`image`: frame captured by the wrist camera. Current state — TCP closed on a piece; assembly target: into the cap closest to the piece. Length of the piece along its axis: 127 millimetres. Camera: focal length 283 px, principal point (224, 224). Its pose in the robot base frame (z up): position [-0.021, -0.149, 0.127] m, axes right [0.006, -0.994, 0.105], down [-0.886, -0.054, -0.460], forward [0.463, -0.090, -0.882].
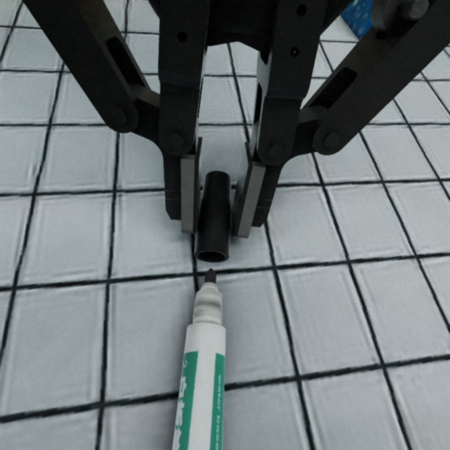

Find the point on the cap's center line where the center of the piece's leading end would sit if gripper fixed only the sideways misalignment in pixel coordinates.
(210, 268)

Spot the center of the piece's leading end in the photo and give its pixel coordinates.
(211, 268)

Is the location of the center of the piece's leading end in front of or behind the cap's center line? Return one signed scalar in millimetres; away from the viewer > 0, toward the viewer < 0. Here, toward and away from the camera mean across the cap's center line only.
0

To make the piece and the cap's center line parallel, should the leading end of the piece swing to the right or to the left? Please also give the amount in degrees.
0°

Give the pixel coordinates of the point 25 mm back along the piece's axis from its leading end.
(206, 326)

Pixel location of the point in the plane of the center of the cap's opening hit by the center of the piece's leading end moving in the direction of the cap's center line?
(212, 257)

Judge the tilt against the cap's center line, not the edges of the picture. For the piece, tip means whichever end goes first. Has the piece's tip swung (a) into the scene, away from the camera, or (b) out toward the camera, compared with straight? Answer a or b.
a

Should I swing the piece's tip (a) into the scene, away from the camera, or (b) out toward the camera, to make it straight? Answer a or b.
b

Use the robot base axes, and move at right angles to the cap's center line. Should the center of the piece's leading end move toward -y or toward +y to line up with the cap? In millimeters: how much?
0 mm

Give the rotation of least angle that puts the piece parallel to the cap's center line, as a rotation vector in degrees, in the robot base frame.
[0, -10, 0]

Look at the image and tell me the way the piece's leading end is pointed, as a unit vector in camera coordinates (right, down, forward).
[0.04, -0.79, 0.61]

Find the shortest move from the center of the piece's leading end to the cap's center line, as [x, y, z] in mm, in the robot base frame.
[0.0, 0.1, 0.3]

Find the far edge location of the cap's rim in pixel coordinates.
(211, 261)

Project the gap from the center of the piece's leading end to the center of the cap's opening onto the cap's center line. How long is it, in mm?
6 mm

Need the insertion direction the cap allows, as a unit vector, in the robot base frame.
[1.00, -0.05, 0.00]

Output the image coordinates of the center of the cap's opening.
(211, 256)

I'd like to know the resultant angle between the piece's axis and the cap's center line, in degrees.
10
